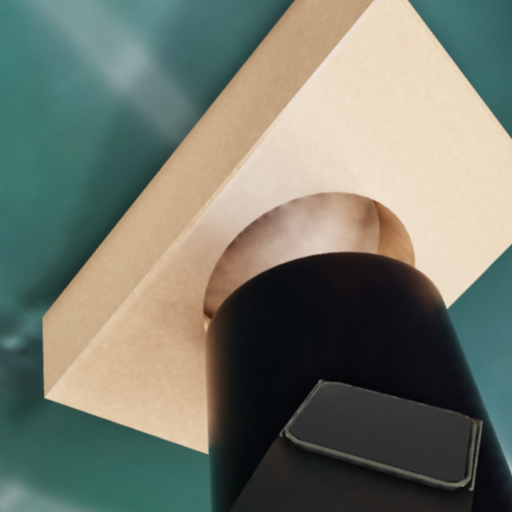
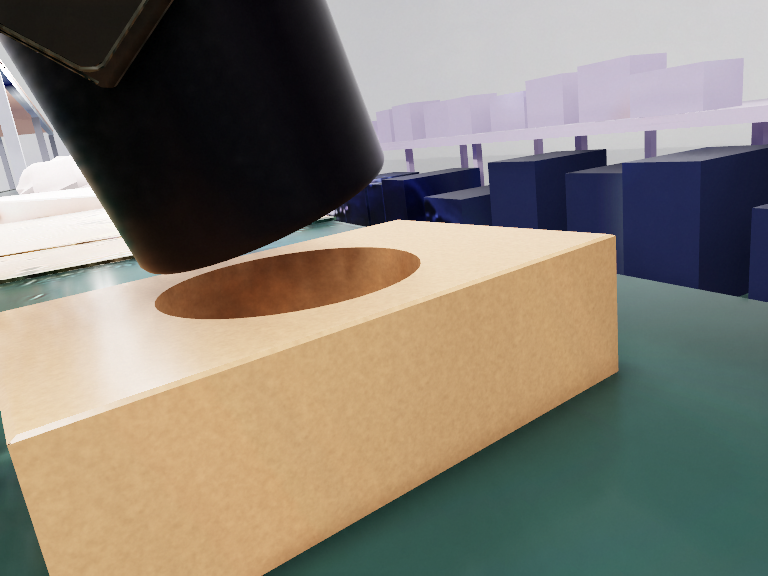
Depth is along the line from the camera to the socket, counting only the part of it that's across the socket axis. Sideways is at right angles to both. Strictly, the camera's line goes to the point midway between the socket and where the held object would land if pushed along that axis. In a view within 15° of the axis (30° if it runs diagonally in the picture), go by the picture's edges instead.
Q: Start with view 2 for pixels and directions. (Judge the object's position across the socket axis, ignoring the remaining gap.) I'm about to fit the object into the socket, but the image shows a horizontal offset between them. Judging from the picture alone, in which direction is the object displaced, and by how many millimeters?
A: Left, 3.5 mm.
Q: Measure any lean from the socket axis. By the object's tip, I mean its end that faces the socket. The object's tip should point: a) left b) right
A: a
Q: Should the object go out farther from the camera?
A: No
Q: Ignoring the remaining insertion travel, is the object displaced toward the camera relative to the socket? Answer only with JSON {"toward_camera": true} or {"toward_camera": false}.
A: {"toward_camera": false}
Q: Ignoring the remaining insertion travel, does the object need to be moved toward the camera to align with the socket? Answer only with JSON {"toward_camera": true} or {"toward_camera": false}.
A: {"toward_camera": true}
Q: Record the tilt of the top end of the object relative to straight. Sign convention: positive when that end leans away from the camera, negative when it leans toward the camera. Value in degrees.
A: -8.4°
